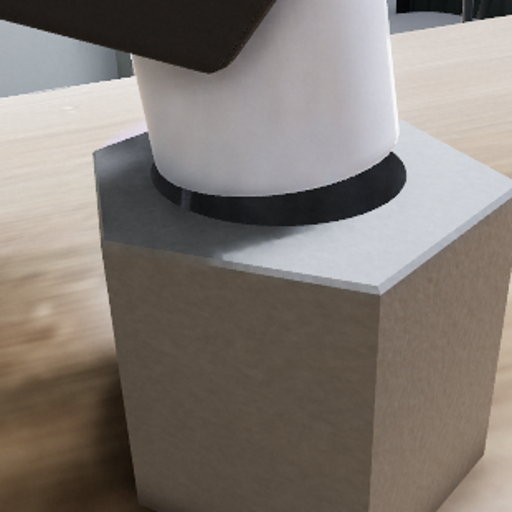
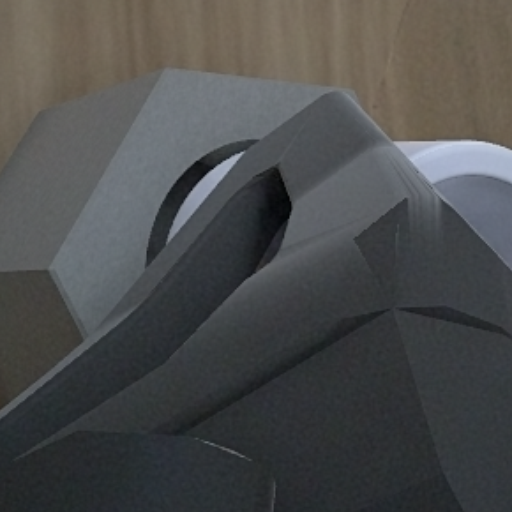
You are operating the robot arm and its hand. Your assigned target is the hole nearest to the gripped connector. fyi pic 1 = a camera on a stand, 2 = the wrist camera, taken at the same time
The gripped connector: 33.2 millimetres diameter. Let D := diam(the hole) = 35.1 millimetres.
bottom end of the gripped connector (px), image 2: (276, 271)
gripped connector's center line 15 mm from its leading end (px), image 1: (253, 49)
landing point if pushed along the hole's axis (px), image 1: (269, 164)
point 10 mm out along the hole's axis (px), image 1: (267, 99)
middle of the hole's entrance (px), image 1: (269, 163)
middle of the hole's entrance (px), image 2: (265, 271)
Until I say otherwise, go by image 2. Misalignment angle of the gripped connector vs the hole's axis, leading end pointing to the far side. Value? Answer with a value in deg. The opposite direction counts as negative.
5
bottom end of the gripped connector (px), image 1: (269, 149)
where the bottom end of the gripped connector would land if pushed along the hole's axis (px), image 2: (267, 271)
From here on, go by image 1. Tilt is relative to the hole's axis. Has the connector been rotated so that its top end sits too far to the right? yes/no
no
